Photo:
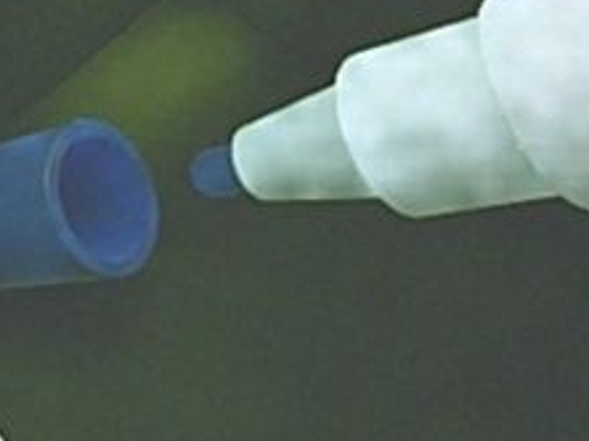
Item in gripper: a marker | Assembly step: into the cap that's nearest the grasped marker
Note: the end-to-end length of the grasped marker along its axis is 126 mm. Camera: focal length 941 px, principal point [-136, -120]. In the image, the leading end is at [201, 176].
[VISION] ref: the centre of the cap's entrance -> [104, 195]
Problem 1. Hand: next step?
It's lined up and straight, so guide it straight in.
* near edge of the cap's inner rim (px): [60, 204]
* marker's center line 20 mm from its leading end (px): [415, 127]
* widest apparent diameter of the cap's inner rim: 132 px
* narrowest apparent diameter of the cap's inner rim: 86 px
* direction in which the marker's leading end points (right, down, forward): [-0.52, 0.41, 0.75]
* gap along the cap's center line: 13 mm
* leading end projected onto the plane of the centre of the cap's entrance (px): [101, 195]
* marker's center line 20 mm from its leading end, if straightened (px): [419, 133]
